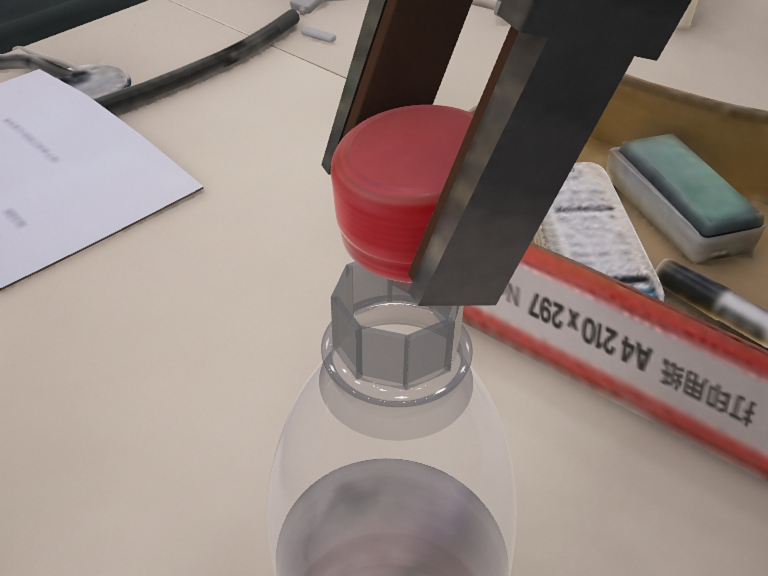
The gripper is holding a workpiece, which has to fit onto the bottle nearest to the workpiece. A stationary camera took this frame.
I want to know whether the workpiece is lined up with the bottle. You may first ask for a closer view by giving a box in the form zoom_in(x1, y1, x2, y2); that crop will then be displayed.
zoom_in(240, 10, 600, 370)
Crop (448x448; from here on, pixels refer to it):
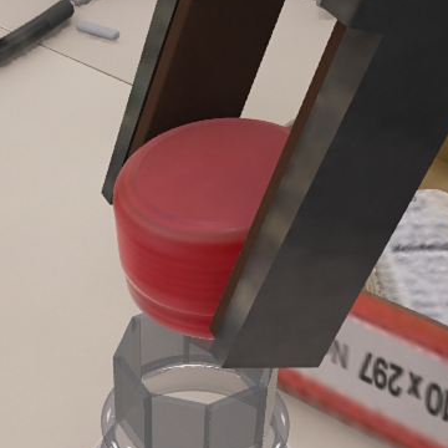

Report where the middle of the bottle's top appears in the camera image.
(198, 350)

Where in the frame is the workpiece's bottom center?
(230, 269)

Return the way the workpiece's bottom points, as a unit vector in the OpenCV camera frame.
[0.09, 0.72, 0.69]

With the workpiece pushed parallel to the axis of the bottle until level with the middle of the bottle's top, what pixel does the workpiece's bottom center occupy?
(226, 342)

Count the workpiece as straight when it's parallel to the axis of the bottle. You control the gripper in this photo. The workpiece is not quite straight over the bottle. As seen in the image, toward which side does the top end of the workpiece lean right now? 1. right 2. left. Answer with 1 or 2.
2

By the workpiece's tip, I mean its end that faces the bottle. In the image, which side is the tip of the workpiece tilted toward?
Right

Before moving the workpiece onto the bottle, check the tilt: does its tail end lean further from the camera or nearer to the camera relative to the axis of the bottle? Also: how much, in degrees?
2.2° nearer

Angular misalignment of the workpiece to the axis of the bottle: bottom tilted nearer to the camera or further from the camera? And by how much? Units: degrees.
2.2° further

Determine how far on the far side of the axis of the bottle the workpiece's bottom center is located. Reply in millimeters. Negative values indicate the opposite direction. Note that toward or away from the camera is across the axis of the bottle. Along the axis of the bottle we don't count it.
2.2

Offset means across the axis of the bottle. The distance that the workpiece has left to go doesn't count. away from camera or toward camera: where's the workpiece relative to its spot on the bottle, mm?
away from camera, 2.2 mm
